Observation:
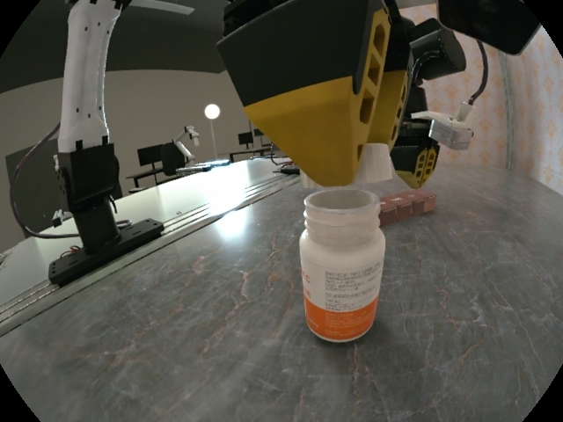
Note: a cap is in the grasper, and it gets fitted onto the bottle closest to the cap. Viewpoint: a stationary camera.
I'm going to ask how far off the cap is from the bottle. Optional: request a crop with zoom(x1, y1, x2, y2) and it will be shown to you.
zoom(260, 120, 430, 290)
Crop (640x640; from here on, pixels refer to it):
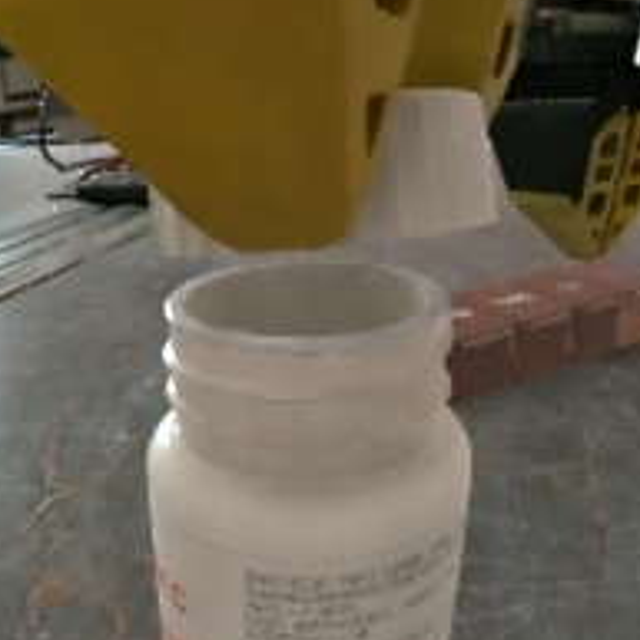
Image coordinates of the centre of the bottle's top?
[306, 294]
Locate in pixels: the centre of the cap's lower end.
[326, 233]
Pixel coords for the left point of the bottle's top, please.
[163, 298]
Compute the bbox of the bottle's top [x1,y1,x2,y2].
[165, 258, 450, 344]
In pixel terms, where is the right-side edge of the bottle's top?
[449, 291]
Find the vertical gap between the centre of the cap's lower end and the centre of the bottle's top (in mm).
7.7 mm
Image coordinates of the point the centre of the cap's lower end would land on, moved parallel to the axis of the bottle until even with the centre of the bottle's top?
[328, 293]
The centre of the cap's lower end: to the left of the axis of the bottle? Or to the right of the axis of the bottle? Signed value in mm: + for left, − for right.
-2.8
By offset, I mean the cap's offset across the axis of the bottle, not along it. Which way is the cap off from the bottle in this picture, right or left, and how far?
Right, 2.8 mm
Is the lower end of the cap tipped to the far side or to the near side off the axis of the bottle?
Near side
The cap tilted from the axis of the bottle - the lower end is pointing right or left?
Right
